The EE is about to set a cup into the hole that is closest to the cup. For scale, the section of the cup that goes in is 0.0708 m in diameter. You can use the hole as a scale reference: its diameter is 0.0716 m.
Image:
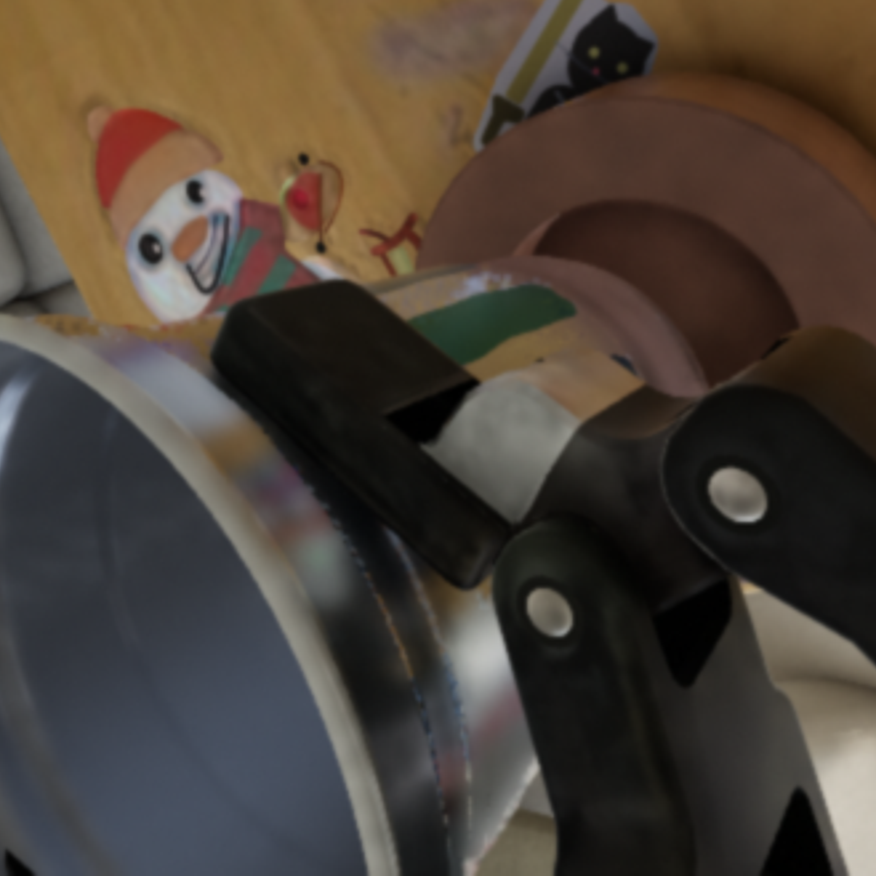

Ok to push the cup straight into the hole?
No. Tilt the cup's rear end 7 degrees right and 6 degrees down in the image, pivoting on its leading end. Shift the cup 8 mm right and 6 mm up in the image. Then push it straight in.
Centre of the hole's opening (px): [636, 355]
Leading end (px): [564, 412]
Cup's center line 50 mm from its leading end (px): [427, 501]
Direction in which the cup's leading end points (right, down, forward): [0.57, -0.15, 0.81]
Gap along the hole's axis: 22 mm
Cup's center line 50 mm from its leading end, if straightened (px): [456, 539]
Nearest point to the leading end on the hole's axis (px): [604, 395]
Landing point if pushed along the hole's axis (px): [598, 371]
